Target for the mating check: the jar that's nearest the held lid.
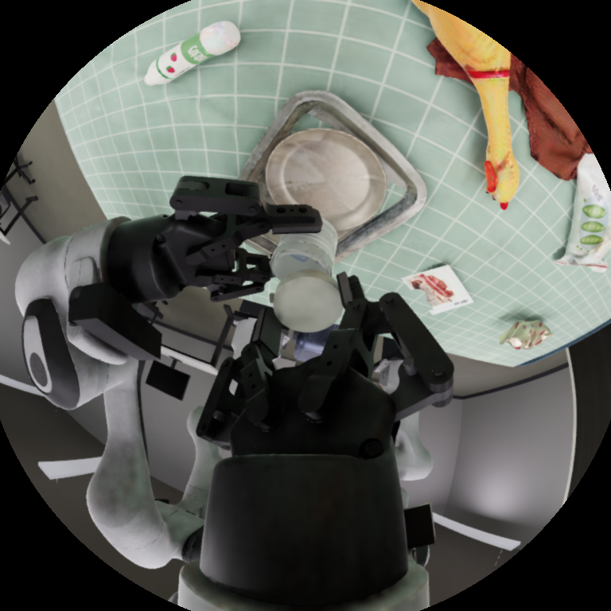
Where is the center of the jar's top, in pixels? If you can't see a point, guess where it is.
x=300, y=273
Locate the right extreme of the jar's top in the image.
x=328, y=281
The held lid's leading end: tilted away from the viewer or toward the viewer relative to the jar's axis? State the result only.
Away
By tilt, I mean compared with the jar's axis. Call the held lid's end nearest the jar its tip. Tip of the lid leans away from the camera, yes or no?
Yes
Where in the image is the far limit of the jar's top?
x=296, y=288
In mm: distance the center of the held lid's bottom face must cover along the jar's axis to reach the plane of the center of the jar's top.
13.9 mm
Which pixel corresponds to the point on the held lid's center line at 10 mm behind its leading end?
x=305, y=306
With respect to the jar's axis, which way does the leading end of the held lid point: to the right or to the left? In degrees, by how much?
Left, 8 degrees
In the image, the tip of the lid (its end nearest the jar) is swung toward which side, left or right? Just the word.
left
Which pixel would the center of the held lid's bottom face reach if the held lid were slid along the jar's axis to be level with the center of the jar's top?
x=309, y=284
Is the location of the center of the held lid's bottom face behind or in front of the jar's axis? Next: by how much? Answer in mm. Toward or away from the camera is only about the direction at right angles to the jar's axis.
Behind, 11.4 mm
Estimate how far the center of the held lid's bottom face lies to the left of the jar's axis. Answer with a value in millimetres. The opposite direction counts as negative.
-9.6
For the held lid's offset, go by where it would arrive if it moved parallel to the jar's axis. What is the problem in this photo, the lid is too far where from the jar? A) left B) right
B
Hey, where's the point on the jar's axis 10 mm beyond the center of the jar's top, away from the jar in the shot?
x=296, y=283
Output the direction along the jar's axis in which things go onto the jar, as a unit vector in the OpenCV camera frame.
[0.23, -0.85, 0.47]
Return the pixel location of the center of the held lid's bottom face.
x=305, y=298
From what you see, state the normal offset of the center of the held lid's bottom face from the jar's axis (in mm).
14.9 mm
